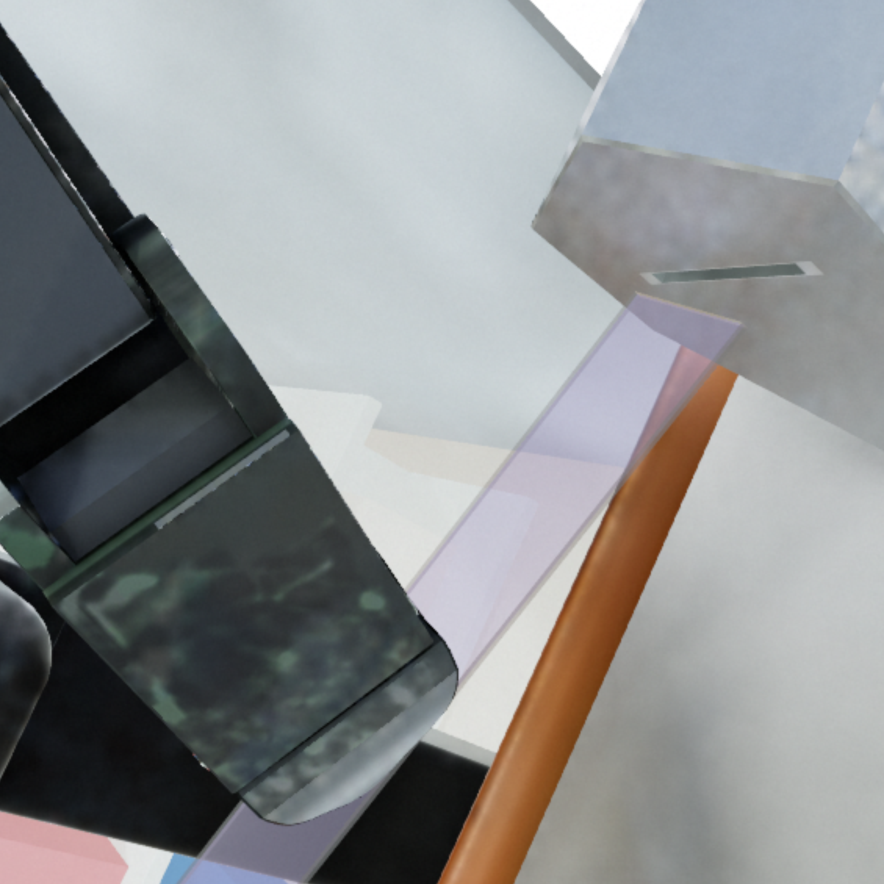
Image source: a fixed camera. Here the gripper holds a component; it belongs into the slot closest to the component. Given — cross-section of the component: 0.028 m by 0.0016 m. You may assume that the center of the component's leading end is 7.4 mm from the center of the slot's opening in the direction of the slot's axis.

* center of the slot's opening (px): (723, 273)
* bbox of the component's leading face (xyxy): [634, 291, 747, 328]
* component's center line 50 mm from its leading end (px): (496, 551)
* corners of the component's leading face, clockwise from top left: (634, 291), (742, 321), (747, 328), (640, 296)
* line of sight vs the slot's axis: 65 degrees
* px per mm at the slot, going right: 6.3
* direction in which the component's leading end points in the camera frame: [0.61, -0.79, -0.11]
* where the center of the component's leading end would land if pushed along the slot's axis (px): (706, 267)
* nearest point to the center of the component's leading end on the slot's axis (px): (704, 314)
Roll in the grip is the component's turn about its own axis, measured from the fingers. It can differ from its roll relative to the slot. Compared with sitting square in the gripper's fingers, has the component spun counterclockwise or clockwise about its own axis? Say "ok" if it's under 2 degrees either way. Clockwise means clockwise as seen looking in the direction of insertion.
counterclockwise
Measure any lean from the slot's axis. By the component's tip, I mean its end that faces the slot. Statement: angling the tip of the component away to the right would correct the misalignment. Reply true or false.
false
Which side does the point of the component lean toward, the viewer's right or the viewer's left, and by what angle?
The viewer's right, 14°
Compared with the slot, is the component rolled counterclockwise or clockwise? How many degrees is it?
counterclockwise, 1 degree
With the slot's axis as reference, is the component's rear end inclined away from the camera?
yes
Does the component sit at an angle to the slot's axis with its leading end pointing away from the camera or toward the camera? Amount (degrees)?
toward, 7 degrees
